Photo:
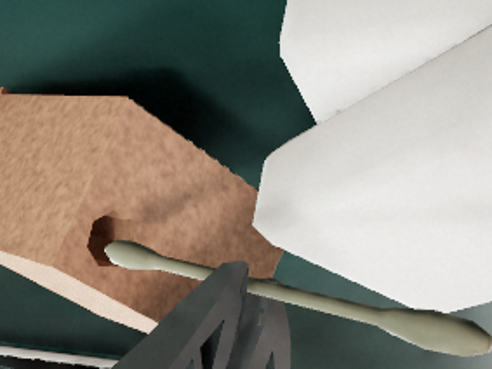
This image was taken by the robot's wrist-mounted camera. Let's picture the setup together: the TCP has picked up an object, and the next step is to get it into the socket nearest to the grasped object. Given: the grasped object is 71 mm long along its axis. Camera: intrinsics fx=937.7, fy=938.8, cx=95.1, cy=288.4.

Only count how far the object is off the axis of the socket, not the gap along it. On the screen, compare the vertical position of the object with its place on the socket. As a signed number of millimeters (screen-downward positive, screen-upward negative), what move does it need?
-1.7 mm
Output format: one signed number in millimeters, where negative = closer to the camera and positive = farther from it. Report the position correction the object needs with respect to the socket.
5.8
